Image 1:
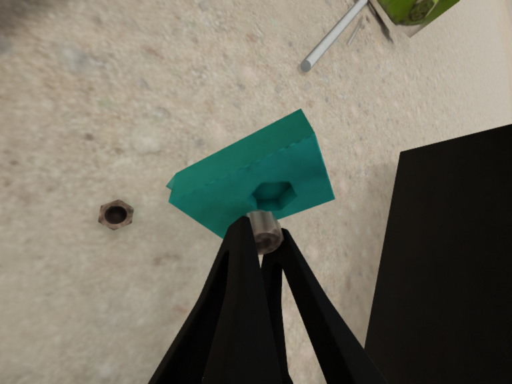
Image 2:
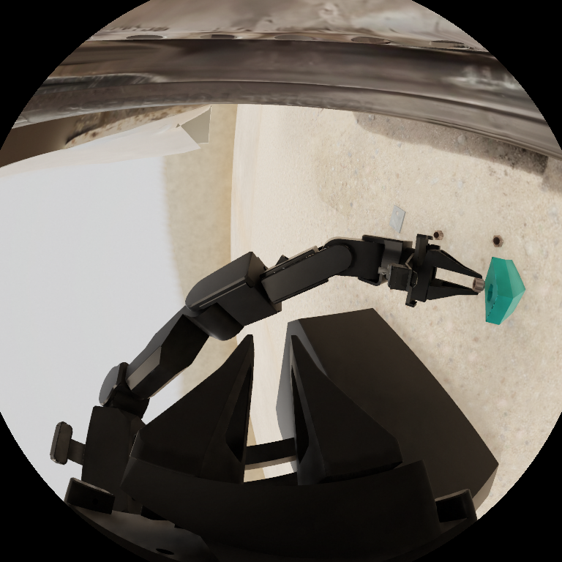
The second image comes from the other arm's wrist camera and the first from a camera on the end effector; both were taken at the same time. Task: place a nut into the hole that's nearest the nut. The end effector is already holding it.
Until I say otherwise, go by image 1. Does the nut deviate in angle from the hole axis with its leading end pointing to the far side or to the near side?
far side
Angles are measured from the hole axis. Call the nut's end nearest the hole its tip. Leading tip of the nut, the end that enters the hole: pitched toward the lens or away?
Away
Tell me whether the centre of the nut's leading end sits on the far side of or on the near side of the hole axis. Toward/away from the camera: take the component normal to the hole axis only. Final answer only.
far side
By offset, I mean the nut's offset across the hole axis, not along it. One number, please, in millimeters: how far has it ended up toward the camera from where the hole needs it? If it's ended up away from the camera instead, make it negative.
-1.4 mm
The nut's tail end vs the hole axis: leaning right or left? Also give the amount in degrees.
right, 2.2°
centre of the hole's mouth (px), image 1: (272, 197)
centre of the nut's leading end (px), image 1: (256, 218)
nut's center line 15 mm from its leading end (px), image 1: (260, 243)
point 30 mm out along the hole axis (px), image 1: (282, 249)
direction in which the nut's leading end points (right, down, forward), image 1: [-0.12, -0.67, 0.73]
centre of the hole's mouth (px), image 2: (490, 293)
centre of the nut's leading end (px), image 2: (483, 285)
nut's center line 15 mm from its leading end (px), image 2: (474, 283)
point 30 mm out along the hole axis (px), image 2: (471, 288)
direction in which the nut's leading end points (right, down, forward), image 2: [0.80, 0.19, -0.56]
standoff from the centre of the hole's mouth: 0.0106 m
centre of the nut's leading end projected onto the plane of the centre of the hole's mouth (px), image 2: (490, 287)
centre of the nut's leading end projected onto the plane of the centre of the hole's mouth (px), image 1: (254, 201)
